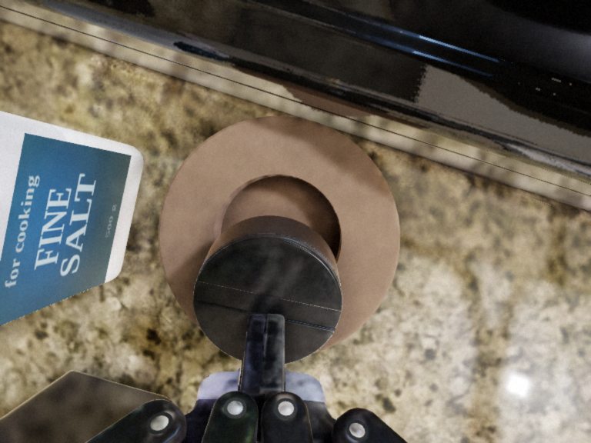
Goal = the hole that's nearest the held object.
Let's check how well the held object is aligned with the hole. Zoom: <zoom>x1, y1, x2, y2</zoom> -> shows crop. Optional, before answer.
<zoom>80, 123, 400, 443</zoom>
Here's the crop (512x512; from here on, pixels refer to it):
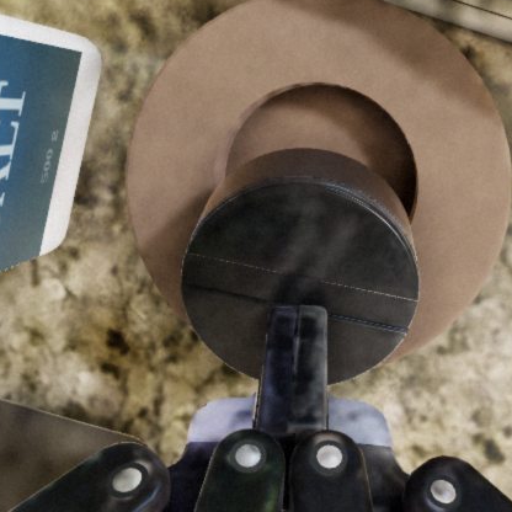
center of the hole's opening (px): (314, 186)
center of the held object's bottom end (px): (305, 246)
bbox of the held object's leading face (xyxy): [199, 146, 411, 334]
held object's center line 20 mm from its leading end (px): (300, 289)
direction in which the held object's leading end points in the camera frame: [0.01, -0.37, 0.93]
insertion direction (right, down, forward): [0.07, -0.06, 1.00]
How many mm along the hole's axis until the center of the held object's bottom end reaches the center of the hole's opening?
Can't tell exactly from nearly end-on: probably 4 to 22 mm. A side view would settle it.
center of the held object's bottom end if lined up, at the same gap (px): (310, 189)
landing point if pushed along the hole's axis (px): (309, 239)
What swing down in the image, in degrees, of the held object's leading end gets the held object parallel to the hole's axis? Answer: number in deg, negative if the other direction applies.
+18.2
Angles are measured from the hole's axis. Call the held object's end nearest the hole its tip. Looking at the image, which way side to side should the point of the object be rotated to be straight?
Right
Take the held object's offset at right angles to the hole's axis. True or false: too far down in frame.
True
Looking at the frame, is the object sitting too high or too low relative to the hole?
Too low
